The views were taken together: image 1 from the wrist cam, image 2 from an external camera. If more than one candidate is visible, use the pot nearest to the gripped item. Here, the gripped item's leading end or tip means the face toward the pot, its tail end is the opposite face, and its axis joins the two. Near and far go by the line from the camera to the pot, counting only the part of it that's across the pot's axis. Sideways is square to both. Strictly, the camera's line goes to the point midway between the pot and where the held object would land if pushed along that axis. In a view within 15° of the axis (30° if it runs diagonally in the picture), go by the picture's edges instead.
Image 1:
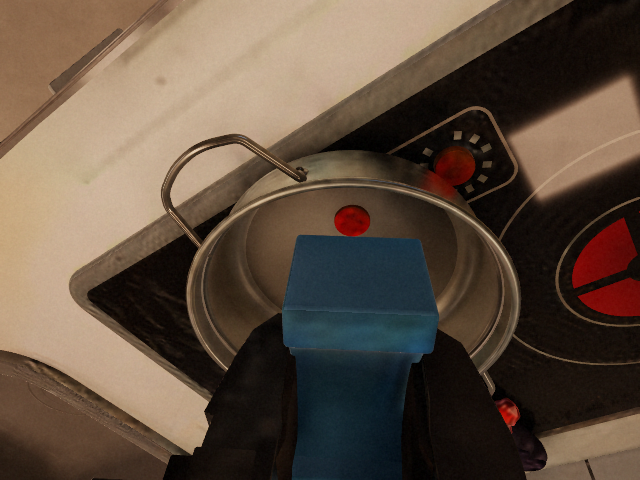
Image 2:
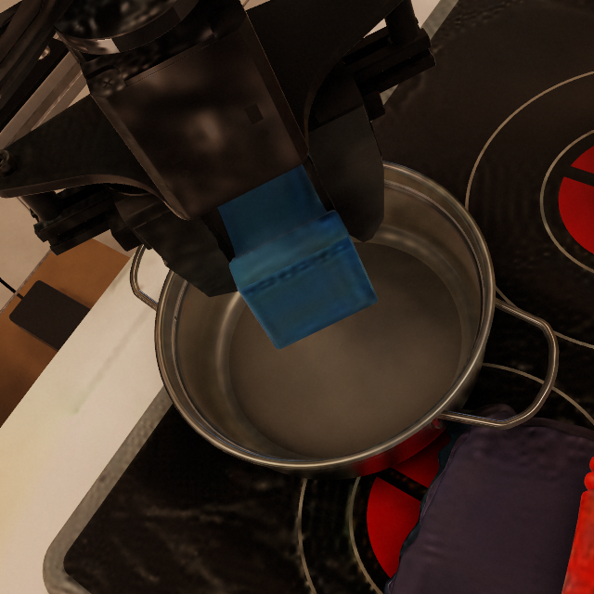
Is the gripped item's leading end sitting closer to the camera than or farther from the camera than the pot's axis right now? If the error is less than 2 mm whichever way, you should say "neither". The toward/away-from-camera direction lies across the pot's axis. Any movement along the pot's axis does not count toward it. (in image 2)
farther
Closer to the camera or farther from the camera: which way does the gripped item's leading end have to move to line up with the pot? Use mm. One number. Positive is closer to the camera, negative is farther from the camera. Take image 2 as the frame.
10.1
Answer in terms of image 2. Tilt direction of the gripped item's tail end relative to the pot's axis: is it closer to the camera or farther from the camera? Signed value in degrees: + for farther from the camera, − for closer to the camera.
6
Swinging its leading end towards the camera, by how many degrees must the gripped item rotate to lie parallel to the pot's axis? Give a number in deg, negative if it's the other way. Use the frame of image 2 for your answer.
-6
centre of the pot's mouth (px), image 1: [349, 322]
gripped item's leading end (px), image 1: [352, 333]
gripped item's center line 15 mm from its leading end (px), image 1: [352, 376]
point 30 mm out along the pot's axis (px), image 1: [347, 411]
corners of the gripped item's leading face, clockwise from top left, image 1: [296, 232], [421, 236], [396, 413], [300, 408]
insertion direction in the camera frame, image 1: [0.06, -0.61, 0.79]
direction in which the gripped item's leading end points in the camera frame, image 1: [0.06, -0.51, 0.86]
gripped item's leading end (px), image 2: [293, 247]
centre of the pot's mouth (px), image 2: [316, 298]
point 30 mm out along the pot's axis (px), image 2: [284, 243]
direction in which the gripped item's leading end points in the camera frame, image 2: [0.32, 0.56, 0.77]
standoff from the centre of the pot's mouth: 13.2 mm
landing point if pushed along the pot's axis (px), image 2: [306, 270]
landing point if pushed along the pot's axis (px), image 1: [353, 299]
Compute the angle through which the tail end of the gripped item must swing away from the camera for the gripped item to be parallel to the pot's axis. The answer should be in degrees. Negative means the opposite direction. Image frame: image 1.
6
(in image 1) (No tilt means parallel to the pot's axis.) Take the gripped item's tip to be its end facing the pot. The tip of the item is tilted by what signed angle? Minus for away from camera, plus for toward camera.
-6°
